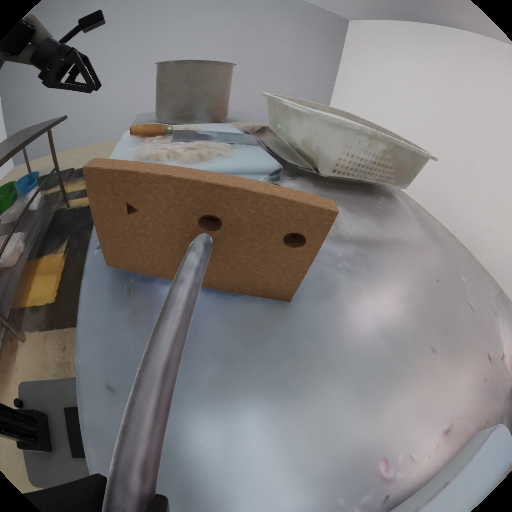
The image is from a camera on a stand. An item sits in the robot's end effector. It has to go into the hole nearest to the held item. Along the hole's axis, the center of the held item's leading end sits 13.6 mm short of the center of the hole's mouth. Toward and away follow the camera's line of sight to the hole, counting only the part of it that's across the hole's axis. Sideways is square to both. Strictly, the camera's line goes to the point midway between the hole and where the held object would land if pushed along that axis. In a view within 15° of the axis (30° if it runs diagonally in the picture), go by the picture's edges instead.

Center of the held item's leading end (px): (205, 235)
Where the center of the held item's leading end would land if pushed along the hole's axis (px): (209, 224)
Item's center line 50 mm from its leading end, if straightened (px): (187, 295)
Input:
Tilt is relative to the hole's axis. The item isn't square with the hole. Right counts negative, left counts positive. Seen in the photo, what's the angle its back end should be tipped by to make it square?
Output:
-1.8°
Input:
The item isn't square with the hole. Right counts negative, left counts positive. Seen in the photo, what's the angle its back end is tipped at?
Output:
1.8°
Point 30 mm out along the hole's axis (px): (200, 251)
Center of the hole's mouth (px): (210, 223)
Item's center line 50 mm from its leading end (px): (186, 287)
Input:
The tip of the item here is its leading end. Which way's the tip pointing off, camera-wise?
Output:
Away from the camera.
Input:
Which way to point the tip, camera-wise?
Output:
Toward the camera.
